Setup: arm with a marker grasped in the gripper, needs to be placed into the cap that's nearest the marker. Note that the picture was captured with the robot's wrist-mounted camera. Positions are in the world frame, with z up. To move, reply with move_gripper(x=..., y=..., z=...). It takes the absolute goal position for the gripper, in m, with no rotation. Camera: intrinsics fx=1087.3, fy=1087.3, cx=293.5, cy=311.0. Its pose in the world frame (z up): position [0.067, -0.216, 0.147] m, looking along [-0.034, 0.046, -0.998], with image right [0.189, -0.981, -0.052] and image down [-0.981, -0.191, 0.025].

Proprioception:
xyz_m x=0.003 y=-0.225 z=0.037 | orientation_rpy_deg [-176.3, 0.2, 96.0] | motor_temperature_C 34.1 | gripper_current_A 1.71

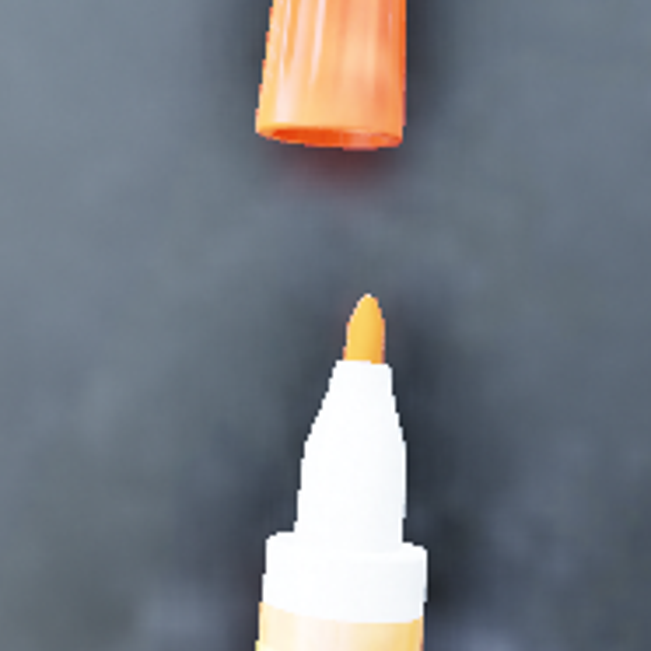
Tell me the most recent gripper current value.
1.71 A
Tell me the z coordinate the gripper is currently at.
0.037
